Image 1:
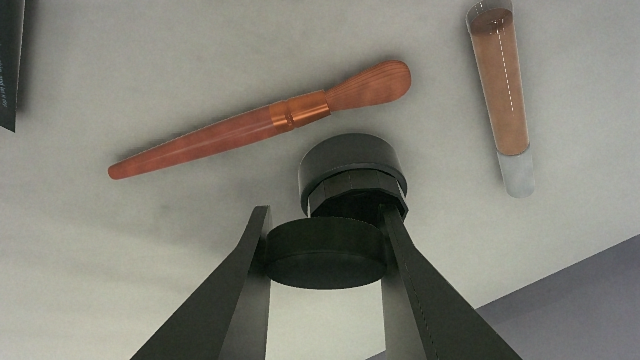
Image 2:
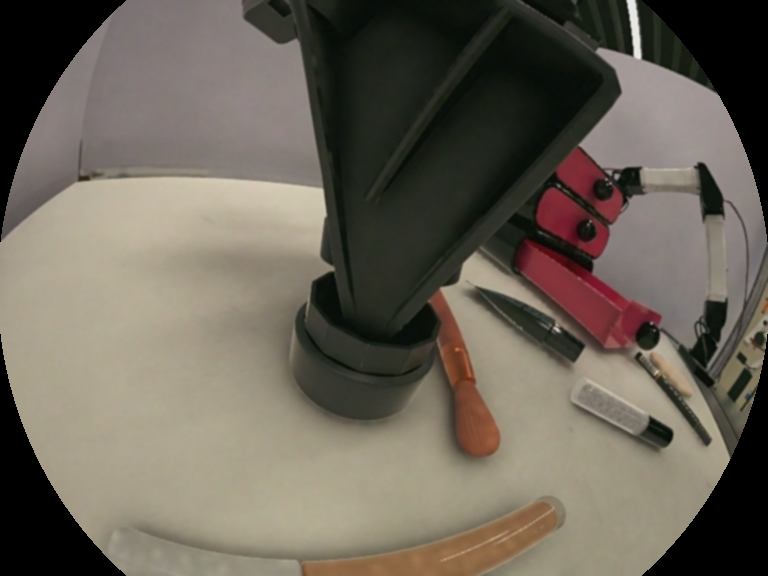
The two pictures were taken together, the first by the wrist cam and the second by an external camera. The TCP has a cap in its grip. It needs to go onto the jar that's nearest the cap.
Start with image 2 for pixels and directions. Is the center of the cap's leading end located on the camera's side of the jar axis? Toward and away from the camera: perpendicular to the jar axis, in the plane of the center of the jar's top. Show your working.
Image 2: leading end at [390, 263], jar at [378, 302]
Image 1: leading end at [325, 241], jar at [358, 219]
Let g be the gap along the axis, d the offset away from image 2's camera, and s the offset to the right in image 2
s ≈ -0.5 mm
In image 2 it looks 13.8 mm out along the axis: 0.88 g + 0.48 d = 13.8
In image 1 it looks -14.8 mm across the axis (right is positive): -1.0 d + 0.07 s = -14.8
Solving: g = 7.6 mm, d = 14.8 mm
Final answer: no

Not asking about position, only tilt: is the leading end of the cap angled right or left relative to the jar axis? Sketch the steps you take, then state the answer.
Leading end at [390, 263]
10 mm back along its center line: [395, 234]
If it were straight, that would be at [399, 236]
The difference has a component of 4.5 px left
At about 3.05 px/mm, that's 4.5 / 3.05 = 1.5 mm
Its tail end leans asin(1.5 / 10) = 9° that way, so its leading end points right
Final answer: right

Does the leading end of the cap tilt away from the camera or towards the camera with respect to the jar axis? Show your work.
Leading end at [390, 263]
10 mm back along its center line: [395, 234]
If it were straight, that would be at [399, 236]
The difference has a component of 0.9 px away from the camera
At about 0.73 px/mm, that's 0.9 / 0.73 = 1.2 mm
Its tail end leans asin(1.2 / 10) = 7° that way, so its leading end points towards the camera
Final answer: towards
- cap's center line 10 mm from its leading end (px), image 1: [325, 266]
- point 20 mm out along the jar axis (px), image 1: [367, 263]
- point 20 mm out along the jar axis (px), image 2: [399, 241]
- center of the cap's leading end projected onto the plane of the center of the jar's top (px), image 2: [383, 282]
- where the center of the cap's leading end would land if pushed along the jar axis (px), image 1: [323, 225]

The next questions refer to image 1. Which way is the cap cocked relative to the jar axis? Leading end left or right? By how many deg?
7° right

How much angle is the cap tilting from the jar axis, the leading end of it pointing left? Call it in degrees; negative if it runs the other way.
-7
